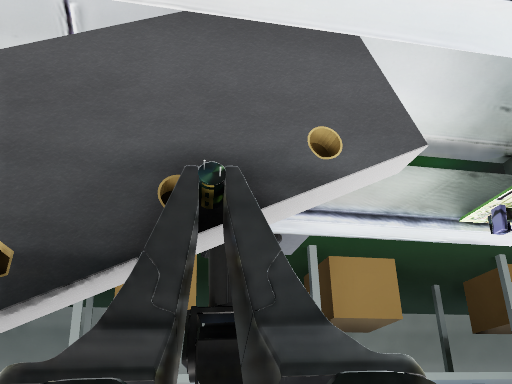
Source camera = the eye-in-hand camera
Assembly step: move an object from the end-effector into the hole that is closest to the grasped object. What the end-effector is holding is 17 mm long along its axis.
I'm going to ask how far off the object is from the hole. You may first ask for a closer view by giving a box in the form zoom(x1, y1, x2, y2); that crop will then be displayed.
zoom(150, 150, 290, 290)
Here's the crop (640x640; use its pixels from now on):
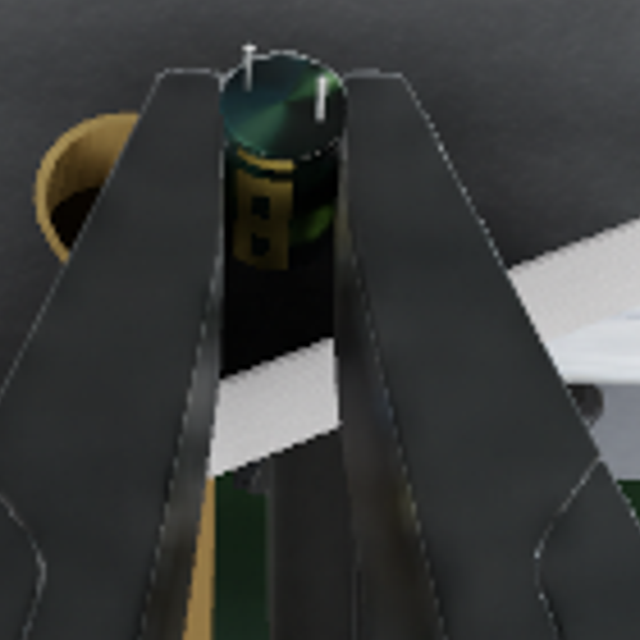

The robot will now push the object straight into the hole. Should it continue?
No. Swing the object's rear end 10° to the right and 8° nearer to the camera, pivoting on its leading end. Shift the object 10 mm to the left. Then guide it straight in.
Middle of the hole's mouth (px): [130, 201]
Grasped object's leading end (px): [277, 222]
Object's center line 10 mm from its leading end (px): [281, 133]
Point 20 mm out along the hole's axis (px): [166, 69]
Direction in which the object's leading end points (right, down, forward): [-0.10, 0.57, 0.82]
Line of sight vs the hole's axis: 24°
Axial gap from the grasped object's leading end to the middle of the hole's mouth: 4 mm
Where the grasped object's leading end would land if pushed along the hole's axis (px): [267, 246]
